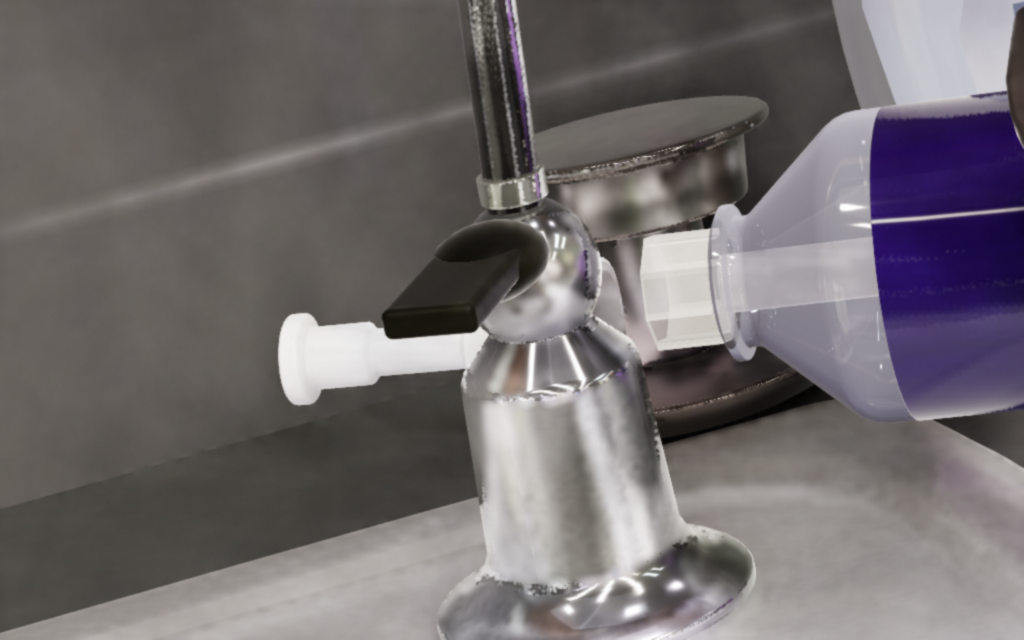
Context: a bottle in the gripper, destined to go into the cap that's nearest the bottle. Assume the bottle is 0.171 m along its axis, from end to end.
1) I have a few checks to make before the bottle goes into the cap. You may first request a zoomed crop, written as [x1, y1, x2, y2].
[460, 0, 1000, 540]
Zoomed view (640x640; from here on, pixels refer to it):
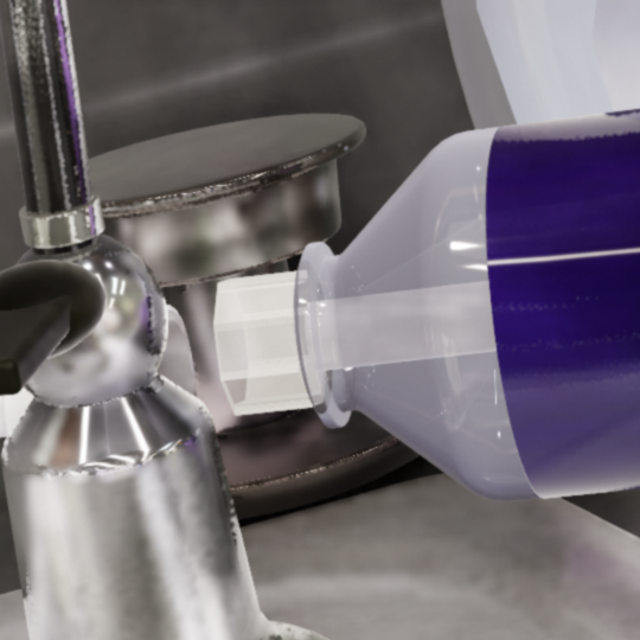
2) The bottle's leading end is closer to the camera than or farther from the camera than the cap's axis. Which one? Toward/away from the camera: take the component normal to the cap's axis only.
farther
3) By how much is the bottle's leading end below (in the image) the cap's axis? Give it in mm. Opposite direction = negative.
-6.1
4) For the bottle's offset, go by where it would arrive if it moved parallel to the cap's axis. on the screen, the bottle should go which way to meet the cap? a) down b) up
a
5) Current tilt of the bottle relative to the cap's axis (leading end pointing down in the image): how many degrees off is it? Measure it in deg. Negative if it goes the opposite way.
3
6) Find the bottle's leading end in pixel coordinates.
[232, 346]
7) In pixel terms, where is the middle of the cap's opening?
[175, 397]
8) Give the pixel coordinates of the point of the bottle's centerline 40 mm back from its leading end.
[537, 312]
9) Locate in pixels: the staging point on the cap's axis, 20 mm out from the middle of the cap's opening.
[329, 387]
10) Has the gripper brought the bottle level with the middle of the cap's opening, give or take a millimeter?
no
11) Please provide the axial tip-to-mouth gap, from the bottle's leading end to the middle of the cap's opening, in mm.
5.9 mm
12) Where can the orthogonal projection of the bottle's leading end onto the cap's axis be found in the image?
[220, 394]
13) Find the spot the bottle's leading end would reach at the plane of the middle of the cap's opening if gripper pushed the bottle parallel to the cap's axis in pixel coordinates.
[188, 349]
